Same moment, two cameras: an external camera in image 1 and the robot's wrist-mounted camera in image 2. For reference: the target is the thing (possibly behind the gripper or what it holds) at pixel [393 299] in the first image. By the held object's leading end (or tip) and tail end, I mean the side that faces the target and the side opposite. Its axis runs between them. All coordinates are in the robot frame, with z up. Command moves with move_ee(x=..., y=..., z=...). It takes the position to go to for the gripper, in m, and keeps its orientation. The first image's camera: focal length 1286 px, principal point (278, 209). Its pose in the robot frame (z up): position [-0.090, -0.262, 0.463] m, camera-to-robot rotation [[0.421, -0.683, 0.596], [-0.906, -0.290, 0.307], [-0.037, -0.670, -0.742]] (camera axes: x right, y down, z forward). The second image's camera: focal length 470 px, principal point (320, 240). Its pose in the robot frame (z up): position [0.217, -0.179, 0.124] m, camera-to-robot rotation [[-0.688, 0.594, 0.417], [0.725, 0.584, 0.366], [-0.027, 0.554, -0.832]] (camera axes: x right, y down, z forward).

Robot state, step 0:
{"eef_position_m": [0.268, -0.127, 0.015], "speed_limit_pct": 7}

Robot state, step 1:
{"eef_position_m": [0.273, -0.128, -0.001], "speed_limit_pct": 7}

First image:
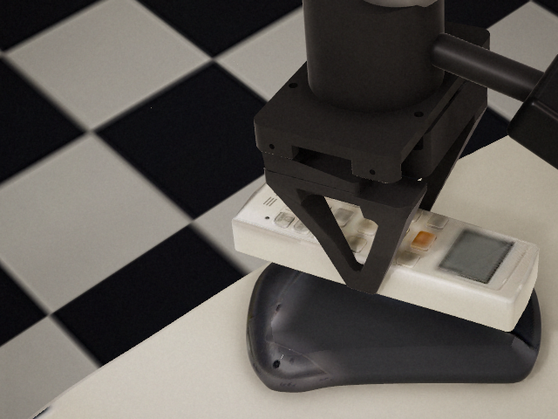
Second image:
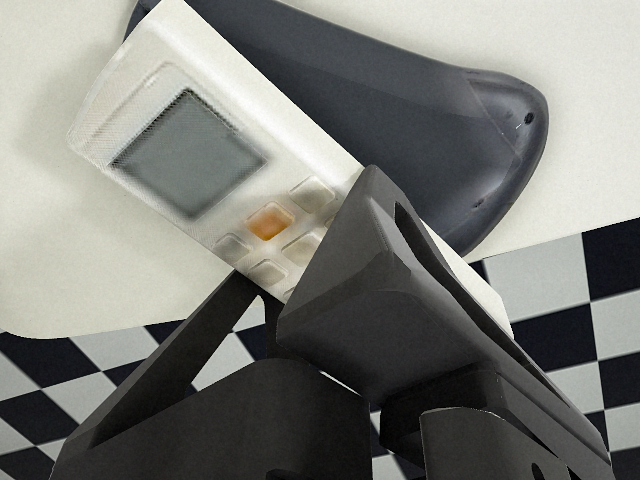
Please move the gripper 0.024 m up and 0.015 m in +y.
move_ee(x=0.273, y=-0.113, z=0.023)

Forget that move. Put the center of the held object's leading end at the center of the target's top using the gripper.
move_ee(x=0.264, y=-0.136, z=-0.016)

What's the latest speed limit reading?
7%

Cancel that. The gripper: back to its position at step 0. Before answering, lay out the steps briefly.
Now at [0.273, -0.128, -0.001]
Move by [-0.005, 0.001, 0.016]
x: 0.273 - 0.005 = 0.268
y: -0.128 + 0.001 = -0.127
z: -0.001 + 0.016 = 0.015
Answer: move_ee(x=0.268, y=-0.127, z=0.015)
